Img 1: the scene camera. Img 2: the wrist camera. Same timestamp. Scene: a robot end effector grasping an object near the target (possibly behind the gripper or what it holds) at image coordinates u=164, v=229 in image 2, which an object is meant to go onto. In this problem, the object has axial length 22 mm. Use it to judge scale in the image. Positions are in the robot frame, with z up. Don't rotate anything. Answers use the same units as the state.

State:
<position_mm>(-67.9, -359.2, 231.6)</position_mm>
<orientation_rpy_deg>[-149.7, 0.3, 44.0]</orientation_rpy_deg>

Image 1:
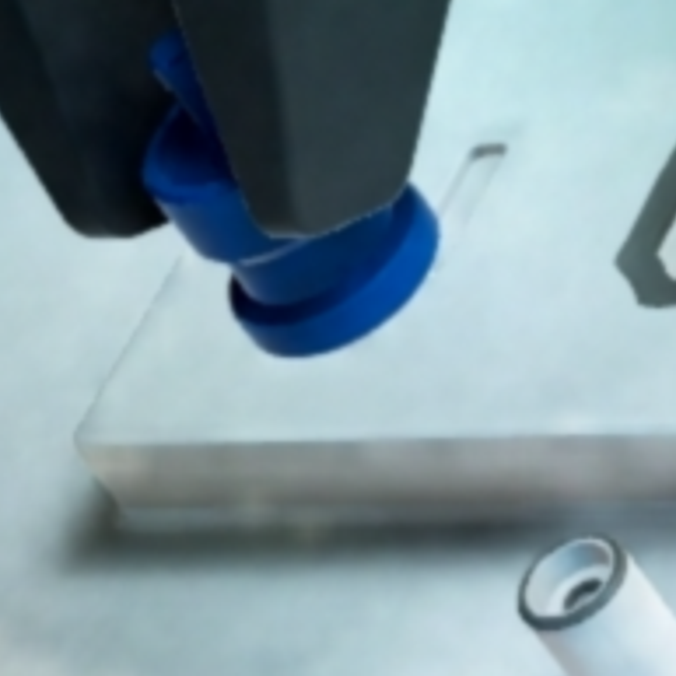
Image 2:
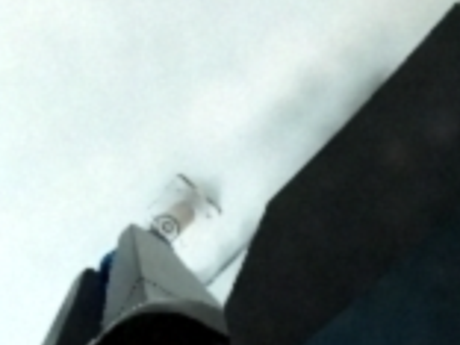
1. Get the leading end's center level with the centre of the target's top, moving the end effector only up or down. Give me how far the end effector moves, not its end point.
(0.0, 0.0, -26.2)
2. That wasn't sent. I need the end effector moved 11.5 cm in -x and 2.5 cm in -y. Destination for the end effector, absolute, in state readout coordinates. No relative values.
(-182.9, -384.2, 231.6)
